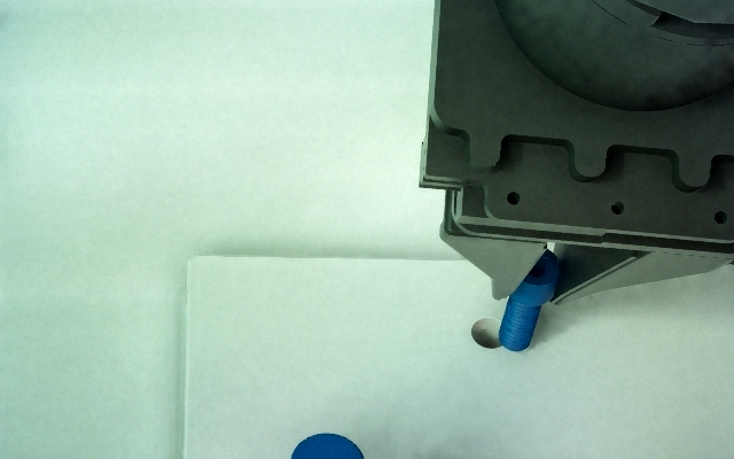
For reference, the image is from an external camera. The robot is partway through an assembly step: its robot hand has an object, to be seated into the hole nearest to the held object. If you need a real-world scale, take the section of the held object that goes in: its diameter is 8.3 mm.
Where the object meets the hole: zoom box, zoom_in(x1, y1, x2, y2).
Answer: zoom_in(440, 240, 580, 380)
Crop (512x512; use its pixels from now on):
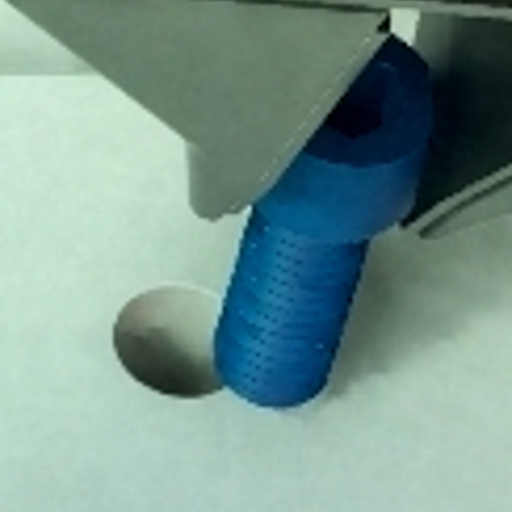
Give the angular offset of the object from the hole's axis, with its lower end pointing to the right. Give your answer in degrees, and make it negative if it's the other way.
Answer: -1
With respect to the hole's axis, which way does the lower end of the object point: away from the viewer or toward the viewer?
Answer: Toward
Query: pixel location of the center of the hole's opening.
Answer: x=181, y=339
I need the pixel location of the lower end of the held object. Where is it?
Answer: x=270, y=360
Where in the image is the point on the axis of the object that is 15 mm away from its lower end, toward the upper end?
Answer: x=308, y=219
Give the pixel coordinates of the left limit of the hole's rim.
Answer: x=115, y=323
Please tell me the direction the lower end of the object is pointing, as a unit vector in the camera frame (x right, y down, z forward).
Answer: [-0.11, 0.66, 0.74]
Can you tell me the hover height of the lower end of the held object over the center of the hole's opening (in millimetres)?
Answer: 1
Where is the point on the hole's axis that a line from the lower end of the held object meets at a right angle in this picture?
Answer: x=184, y=328
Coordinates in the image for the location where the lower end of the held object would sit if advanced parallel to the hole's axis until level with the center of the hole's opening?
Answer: x=267, y=372
